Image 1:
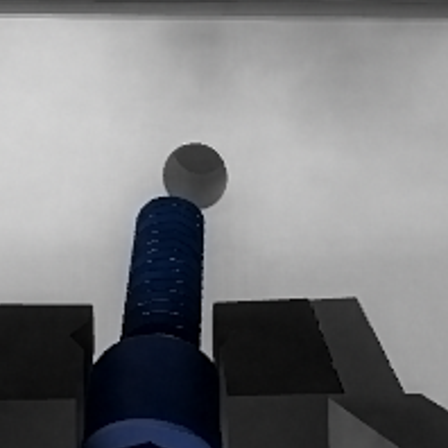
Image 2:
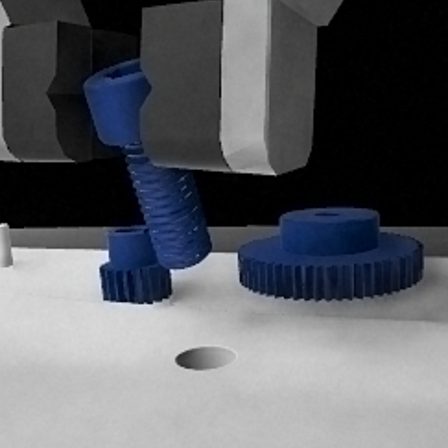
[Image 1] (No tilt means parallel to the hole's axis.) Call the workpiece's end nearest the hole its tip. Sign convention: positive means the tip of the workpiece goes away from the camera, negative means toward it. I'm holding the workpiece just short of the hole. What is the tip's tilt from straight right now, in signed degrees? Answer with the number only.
-23

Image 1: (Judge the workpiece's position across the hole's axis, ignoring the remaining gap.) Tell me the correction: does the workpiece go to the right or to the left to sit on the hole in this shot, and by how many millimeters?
To the right, 2.1 millimeters

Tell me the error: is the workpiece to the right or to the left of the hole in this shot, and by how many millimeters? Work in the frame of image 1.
To the left, 2.1 millimeters

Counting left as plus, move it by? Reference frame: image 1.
-2.1 mm

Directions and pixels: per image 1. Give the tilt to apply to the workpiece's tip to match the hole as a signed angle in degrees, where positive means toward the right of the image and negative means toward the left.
+5°

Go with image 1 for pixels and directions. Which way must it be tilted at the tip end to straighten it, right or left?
right
